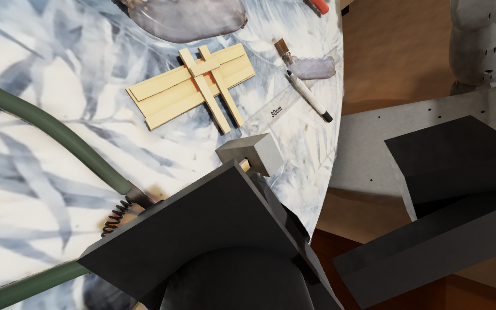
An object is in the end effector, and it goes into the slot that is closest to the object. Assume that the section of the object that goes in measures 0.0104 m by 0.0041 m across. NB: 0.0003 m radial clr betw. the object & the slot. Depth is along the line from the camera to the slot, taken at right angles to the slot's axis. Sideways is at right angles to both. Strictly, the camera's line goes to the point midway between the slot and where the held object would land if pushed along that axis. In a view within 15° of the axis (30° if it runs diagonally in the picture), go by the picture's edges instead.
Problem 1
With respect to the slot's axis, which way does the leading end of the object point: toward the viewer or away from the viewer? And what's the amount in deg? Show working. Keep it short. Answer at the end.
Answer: If it were straight, the object would be seen about 60° from end-on
It's seen about 68° from end-on
Its rear end leans 68 - 60 = 8° away from the viewer, so its leading end points toward the viewer
Final answer: 8° toward
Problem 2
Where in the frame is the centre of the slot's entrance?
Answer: (248, 162)
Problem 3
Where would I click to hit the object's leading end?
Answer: (248, 162)
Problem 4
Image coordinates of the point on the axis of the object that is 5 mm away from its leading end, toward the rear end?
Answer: (244, 166)
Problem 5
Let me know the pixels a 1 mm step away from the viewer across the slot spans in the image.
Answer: 0.5
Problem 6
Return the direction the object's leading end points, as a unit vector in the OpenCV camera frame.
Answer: [0.67, -0.63, 0.40]
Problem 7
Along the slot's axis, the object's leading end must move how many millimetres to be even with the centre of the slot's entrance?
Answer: 0.8 mm
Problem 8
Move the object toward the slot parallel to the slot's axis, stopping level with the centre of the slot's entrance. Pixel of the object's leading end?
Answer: (248, 162)
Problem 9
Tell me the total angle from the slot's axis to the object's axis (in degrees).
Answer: 9
